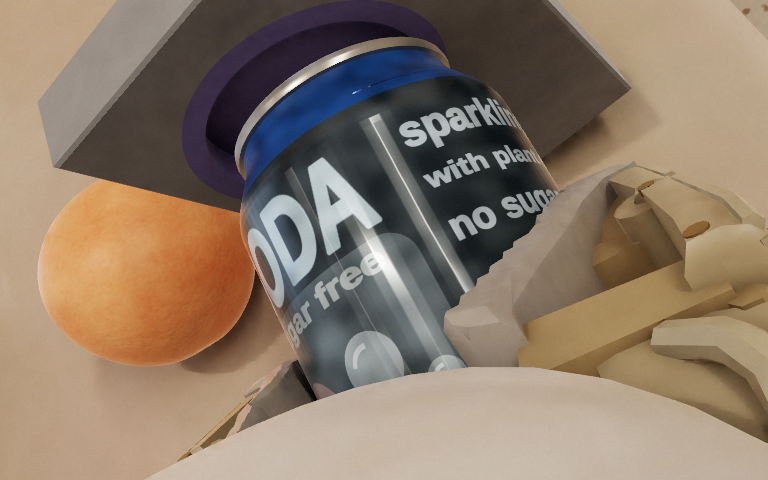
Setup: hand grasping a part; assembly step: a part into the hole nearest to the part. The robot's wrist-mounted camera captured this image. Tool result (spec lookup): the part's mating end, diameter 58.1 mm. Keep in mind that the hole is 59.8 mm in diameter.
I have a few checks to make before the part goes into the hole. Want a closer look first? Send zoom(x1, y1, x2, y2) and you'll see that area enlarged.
zoom(180, 0, 590, 410)
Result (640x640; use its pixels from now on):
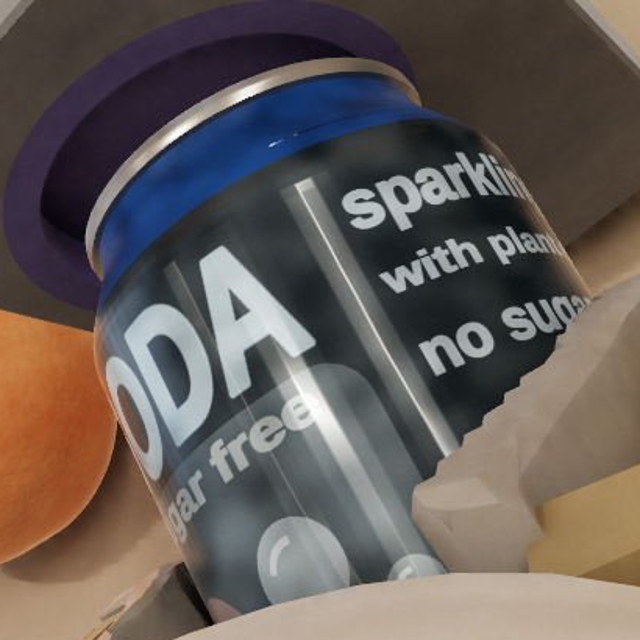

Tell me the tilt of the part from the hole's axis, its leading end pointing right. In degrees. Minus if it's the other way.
-2

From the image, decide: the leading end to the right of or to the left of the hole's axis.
right

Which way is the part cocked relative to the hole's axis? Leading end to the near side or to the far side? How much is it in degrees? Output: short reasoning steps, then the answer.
If it were straight, the part would be seen about 53° from end-on
It's seen about 63° from end-on
Its tail end leans 63 - 53 = 10° to the far side, so its leading end points to the near side
Answer: 10° to the near side

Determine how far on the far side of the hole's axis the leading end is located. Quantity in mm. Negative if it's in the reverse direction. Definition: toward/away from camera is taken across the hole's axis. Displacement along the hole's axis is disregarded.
-11.1

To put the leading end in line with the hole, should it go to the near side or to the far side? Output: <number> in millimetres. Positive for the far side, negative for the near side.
+11.1

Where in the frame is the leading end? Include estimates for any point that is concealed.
(254, 182)

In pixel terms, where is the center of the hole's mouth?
(221, 179)

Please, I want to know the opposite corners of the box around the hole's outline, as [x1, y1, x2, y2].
[40, 33, 386, 295]

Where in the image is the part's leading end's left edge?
(94, 267)

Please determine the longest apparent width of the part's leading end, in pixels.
367

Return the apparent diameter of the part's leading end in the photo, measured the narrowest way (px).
174

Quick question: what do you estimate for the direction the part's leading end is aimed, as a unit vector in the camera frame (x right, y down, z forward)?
[-0.44, -0.85, 0.30]

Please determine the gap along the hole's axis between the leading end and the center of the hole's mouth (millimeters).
11.7
